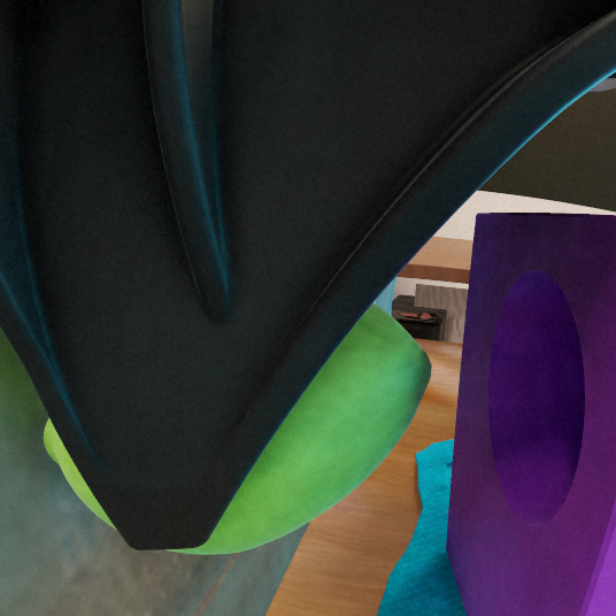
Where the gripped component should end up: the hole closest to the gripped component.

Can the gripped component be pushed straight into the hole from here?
Not yet. Tilt the gripped component's tail end 10° up in the image and 4° closer to the camera, pivoting on its leading end. Move the gripped component 5 mm down in the image and 2 mm closer to the camera. Then slide it straight in.
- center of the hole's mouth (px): (524, 397)
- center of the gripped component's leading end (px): (431, 365)
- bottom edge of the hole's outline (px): (521, 520)
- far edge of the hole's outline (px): (488, 394)
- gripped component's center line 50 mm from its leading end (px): (149, 419)
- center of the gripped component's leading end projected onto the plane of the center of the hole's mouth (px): (520, 366)
